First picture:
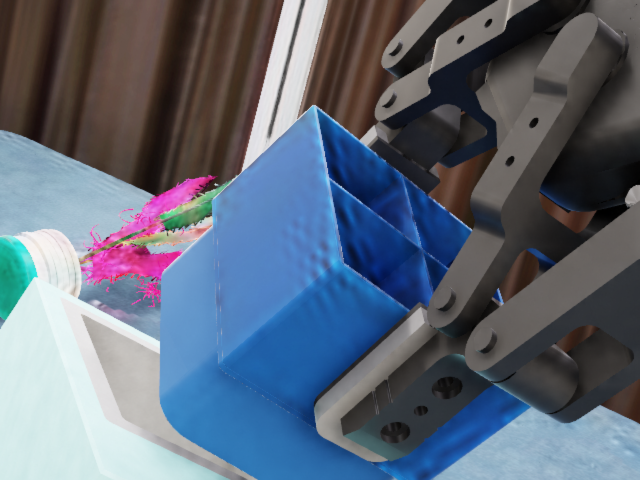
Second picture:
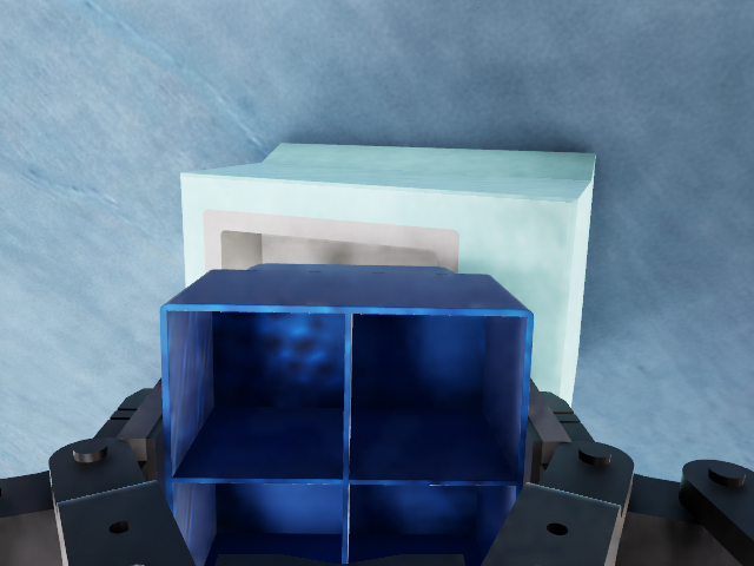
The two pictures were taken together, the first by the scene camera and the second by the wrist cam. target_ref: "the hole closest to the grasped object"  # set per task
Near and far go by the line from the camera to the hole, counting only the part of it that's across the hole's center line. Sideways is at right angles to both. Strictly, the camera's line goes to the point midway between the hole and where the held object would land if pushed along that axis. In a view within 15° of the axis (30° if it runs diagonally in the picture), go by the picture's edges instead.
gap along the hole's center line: 15.2 mm
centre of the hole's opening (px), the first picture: (203, 413)
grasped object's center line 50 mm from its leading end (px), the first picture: (392, 272)
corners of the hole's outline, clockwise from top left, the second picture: (220, 229), (437, 250), (426, 476), (227, 435)
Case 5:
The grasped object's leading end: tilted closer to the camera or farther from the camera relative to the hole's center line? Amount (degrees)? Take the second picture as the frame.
farther, 19°
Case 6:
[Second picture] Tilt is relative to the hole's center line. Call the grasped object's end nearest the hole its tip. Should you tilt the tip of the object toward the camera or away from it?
toward
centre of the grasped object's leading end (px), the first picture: (250, 391)
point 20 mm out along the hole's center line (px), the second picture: (290, 375)
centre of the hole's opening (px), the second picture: (322, 351)
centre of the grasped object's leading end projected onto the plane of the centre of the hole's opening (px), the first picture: (217, 439)
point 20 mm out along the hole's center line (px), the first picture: (245, 351)
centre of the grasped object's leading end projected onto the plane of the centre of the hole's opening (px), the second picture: (370, 359)
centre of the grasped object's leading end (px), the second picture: (350, 377)
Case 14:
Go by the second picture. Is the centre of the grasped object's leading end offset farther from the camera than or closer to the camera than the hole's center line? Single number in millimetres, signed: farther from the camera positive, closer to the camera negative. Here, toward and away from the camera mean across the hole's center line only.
-10.8
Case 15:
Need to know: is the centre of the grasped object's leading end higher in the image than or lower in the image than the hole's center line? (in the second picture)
lower
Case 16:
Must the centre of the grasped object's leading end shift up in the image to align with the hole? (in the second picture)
yes
